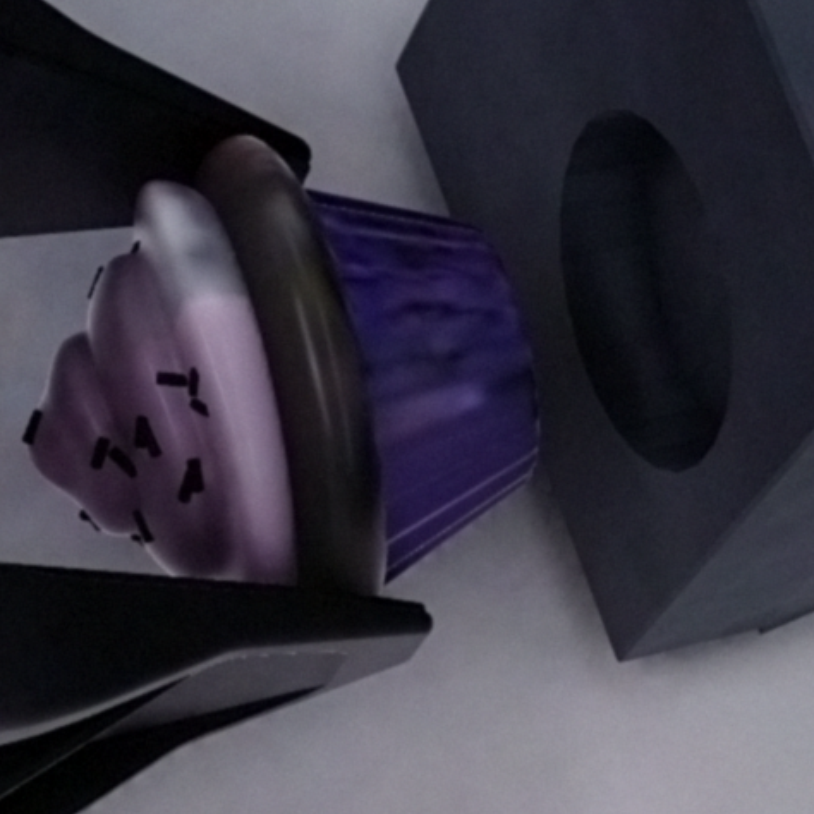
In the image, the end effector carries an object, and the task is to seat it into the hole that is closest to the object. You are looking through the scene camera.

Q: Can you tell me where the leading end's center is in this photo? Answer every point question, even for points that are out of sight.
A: [502, 352]
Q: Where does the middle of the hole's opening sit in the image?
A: [642, 291]
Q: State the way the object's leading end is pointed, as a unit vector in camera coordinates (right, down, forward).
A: [0.96, -0.21, 0.18]
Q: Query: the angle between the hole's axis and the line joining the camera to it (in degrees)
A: 64 degrees
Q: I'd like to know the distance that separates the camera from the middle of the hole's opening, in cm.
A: 40.3 cm
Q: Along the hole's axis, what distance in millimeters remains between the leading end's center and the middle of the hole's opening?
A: 19.6 mm
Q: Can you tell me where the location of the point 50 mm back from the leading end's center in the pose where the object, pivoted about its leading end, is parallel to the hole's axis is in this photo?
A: [70, 442]
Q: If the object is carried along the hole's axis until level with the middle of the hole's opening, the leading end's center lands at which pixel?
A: [661, 319]
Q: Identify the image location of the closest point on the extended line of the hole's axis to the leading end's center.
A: [484, 324]
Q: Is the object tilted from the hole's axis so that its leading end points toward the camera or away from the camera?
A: toward
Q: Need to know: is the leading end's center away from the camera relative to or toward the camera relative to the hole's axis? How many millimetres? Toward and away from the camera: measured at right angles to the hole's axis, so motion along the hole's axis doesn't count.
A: toward, 3.4 mm
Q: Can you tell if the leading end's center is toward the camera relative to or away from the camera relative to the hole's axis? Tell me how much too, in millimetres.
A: toward, 3.4 mm
